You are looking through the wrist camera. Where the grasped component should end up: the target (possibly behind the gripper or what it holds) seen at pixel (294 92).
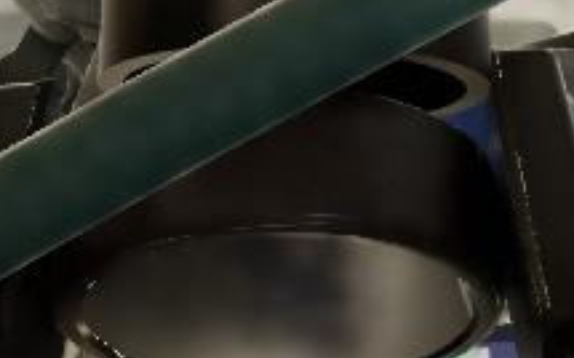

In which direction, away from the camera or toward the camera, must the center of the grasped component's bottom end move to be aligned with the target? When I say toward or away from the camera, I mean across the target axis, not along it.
Toward

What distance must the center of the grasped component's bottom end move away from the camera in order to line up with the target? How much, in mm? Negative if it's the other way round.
-6.0

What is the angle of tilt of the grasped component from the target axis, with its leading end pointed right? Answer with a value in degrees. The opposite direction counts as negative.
-1

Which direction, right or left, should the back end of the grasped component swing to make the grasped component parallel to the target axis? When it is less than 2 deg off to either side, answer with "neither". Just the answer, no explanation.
neither

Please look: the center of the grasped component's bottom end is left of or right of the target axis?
Left

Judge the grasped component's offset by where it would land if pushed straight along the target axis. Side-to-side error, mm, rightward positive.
-1.7 mm

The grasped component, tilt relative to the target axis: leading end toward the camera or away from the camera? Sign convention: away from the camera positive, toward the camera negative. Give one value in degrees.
18

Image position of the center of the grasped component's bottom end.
(276, 192)

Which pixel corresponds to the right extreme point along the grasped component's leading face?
(493, 190)

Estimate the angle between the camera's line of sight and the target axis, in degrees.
78 deg

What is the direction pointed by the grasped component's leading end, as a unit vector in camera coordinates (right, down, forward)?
[-0.01, -0.81, 0.59]

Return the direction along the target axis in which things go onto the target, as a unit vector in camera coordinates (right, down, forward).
[0.01, -0.95, 0.31]

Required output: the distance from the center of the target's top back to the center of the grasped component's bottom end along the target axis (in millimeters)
9.3 mm

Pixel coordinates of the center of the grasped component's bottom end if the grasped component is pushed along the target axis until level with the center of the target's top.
(277, 104)
